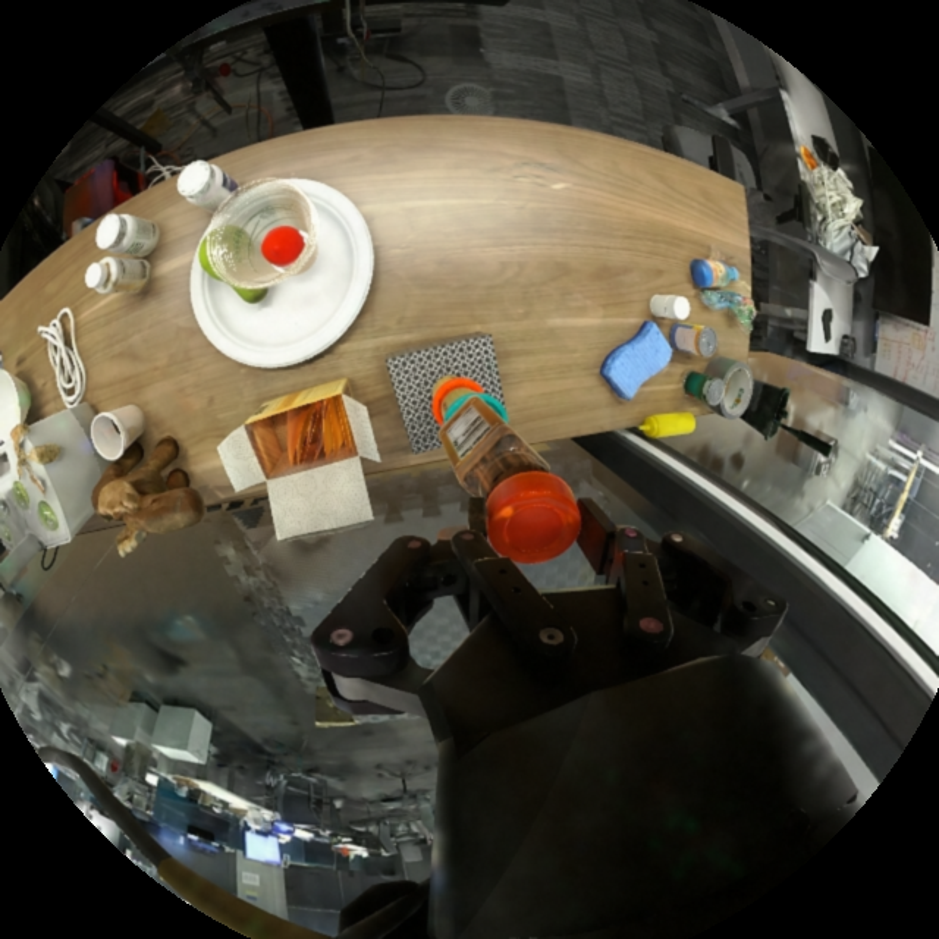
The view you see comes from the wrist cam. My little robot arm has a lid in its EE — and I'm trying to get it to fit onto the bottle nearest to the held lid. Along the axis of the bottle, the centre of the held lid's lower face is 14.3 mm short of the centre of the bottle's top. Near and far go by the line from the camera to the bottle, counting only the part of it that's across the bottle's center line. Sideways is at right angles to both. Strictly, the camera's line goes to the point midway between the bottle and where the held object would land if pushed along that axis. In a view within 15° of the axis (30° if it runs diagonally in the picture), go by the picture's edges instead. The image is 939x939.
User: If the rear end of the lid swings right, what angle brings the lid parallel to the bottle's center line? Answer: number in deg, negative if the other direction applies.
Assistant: 13
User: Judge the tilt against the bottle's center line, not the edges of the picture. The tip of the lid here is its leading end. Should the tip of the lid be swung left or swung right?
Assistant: It should be swung left.
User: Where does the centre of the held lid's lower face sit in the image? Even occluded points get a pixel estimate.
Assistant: (530, 510)
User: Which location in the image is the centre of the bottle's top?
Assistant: (520, 495)
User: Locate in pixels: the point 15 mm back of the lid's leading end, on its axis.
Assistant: (535, 530)
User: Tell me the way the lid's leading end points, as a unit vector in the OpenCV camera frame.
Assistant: [0.00, -0.51, 0.86]
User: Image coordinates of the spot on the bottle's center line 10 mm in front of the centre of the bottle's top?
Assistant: (527, 505)
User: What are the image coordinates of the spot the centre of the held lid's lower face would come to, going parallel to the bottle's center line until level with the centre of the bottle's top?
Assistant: (520, 496)
